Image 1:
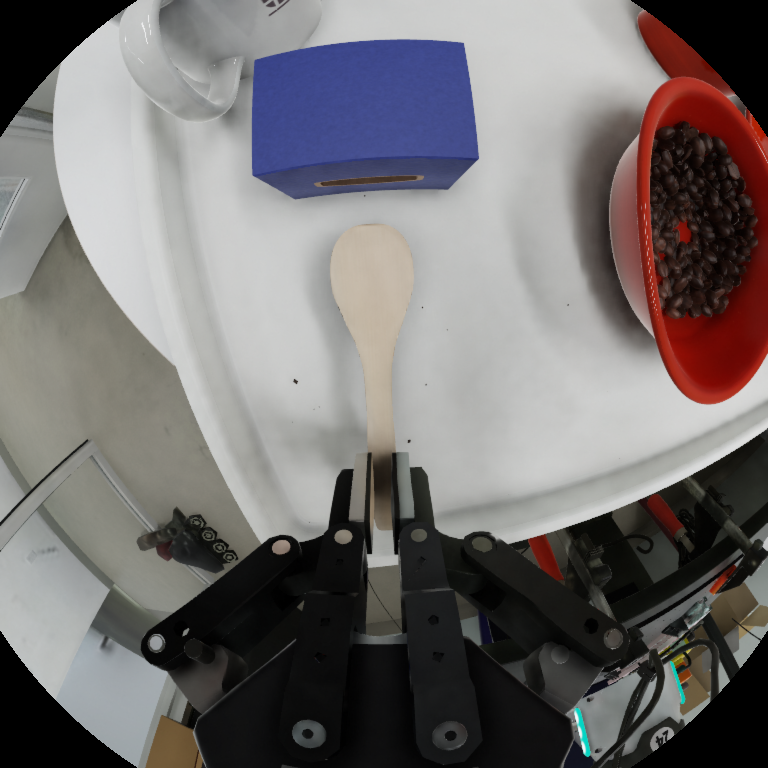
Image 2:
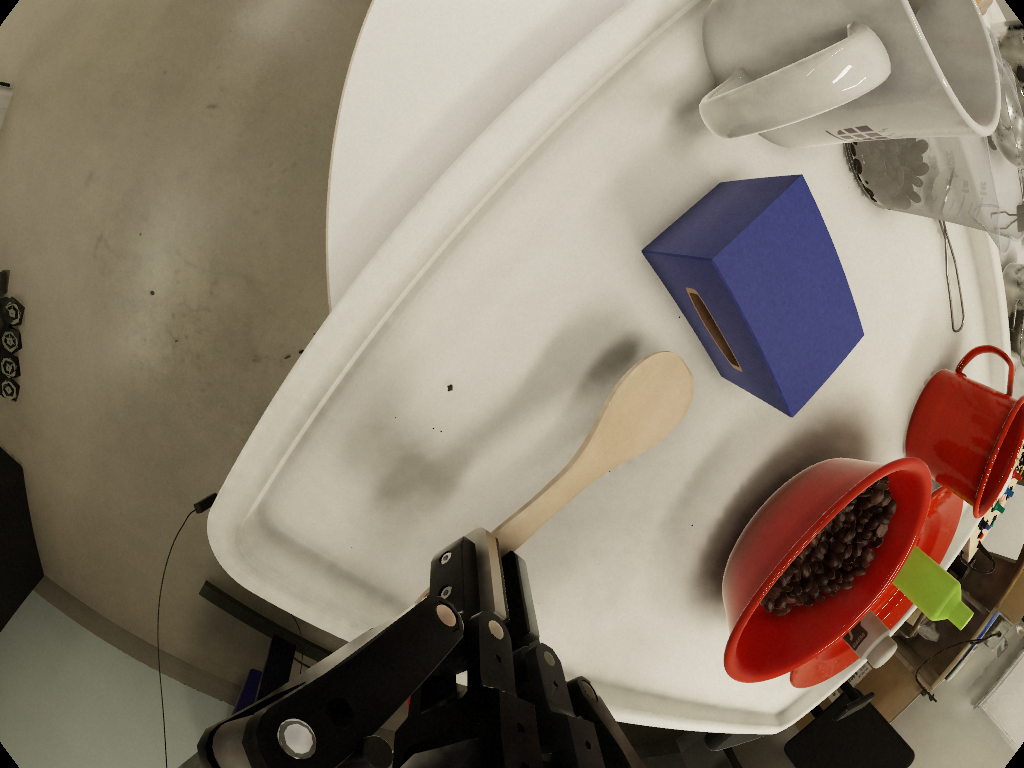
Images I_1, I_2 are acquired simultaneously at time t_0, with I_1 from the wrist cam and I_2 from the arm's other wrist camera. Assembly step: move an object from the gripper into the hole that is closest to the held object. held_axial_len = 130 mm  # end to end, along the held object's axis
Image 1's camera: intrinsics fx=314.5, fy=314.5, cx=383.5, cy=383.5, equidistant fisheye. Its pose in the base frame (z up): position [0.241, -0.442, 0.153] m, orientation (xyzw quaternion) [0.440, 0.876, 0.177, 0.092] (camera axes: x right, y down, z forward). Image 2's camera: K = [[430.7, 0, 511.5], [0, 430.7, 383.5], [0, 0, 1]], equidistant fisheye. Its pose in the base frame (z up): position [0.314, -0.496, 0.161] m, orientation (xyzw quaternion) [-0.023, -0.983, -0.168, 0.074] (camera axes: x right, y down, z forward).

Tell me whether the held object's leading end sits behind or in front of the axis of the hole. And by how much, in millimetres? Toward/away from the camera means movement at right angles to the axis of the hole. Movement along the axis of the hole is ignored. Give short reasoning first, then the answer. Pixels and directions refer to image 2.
Image 2: leading end at (685, 364), hole at (713, 330)
Image 1: leading end at (369, 223), hole at (369, 180)
Let g be the gap along the axis, d the offset away from image 2's camera, and s the offset downward in image 2
s ≈ 2.1 mm
In image 2 it looks 15.4 mm out along the axis: 0.95 g + 0.32 d = 15.4
In image 1 it looks -0.7 mm across the axis (right is positive): 0.58 d + 0.81 s = -0.7
Solving: g = 17.6 mm, d = -4.1 mm
Answer: In front, 4.1 mm
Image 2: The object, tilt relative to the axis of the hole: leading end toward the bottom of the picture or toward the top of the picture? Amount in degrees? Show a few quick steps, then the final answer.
Leading end at (685, 364)
50 mm back along its center line: (584, 468)
If it were straight, that would be at (578, 459)
The difference has a component of 10.2 px toward the bottom of the picture
At about 2.92 px/mm, that's 10.2 / 2.92 = 3.5 mm
Its back end leans asin(3.5 / 50) = 4° that way, so its leading end points toward the top of the picture
Answer: Up, 4°
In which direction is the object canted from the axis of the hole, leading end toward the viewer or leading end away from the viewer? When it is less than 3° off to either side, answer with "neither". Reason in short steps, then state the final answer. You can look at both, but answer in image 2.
If it were straight, the object would be seen about 77° from end-on
It's seen about 71° from end-on
Its back end leans 77 - 71 = 6° toward the viewer, so its leading end points away from the viewer
Answer: Away
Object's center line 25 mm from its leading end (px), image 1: (373, 291)
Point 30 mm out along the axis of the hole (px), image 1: (373, 257)
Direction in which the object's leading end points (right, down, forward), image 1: [-0.05, -0.96, -0.27]
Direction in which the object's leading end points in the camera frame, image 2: [0.72, -0.69, 0.02]
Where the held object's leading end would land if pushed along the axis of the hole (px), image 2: (720, 332)
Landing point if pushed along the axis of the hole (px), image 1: (367, 177)
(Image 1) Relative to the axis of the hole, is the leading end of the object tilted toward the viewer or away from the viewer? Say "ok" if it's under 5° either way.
Away
